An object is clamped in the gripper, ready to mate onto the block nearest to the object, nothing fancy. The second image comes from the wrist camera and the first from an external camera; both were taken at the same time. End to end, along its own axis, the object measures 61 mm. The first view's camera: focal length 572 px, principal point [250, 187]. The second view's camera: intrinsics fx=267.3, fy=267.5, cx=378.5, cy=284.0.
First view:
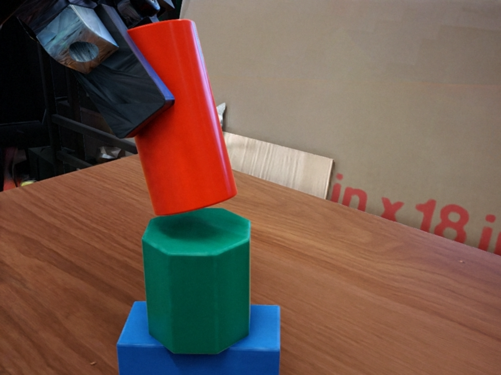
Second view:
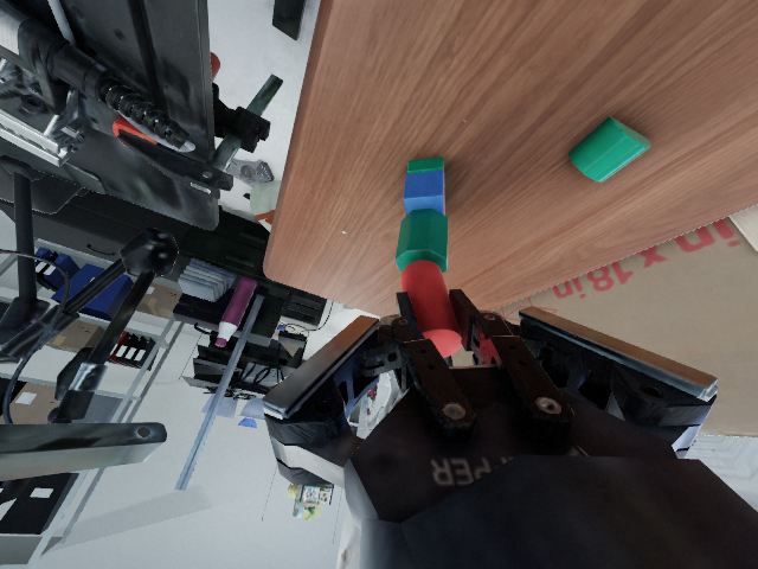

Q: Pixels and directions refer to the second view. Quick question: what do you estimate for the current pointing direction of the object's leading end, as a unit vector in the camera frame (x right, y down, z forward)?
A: [-0.03, -0.67, 0.74]

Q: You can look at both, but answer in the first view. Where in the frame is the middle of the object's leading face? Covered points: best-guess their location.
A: [196, 204]

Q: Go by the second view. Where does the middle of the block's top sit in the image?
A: [421, 265]

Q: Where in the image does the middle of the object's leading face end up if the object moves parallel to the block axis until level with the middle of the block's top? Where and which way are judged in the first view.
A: [197, 227]

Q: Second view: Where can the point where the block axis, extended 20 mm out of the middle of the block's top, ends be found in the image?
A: [419, 288]

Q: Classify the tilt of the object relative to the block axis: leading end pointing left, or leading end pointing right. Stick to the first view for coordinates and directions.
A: right

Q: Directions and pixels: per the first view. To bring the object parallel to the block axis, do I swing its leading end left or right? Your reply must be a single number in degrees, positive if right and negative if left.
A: -12

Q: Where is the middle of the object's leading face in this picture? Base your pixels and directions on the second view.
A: [420, 275]

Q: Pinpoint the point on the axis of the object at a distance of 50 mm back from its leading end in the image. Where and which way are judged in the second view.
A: [432, 330]

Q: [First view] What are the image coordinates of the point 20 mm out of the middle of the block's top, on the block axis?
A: [195, 175]

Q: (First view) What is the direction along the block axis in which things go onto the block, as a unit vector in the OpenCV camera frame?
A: [0.00, 0.93, 0.37]

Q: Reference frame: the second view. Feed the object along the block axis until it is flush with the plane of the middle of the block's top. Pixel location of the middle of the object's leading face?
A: [421, 265]

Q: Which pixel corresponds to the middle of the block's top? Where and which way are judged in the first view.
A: [197, 228]

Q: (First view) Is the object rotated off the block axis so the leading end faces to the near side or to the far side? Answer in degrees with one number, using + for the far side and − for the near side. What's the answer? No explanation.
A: -16

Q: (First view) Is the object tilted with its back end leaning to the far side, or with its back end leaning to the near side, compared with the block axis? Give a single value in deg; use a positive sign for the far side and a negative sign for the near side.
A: 16
